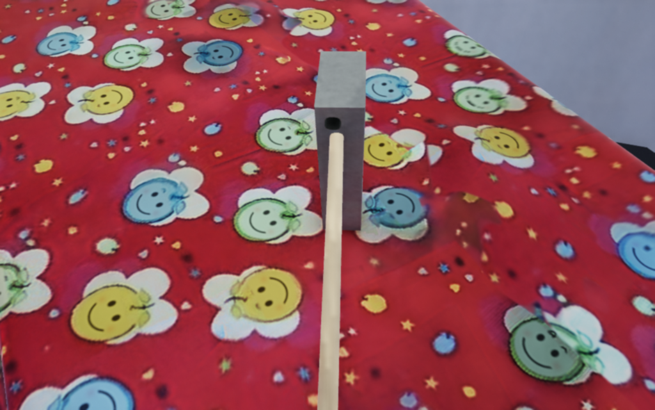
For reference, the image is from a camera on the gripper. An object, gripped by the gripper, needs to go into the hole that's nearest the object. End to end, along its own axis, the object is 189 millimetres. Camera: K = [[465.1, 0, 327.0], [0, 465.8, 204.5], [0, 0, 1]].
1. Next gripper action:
Move the object 1.7 mm to the left and 3.0 mm away from the viewer. Then guide it straight in.
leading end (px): (336, 137)
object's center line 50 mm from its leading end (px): (332, 261)
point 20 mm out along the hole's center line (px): (329, 163)
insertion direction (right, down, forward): [0.06, -0.78, 0.63]
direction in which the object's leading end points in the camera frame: [0.04, -0.77, 0.64]
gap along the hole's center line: 10.1 mm
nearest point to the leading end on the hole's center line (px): (331, 143)
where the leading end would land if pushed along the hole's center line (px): (338, 117)
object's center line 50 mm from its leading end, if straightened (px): (328, 263)
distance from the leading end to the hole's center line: 3.5 mm
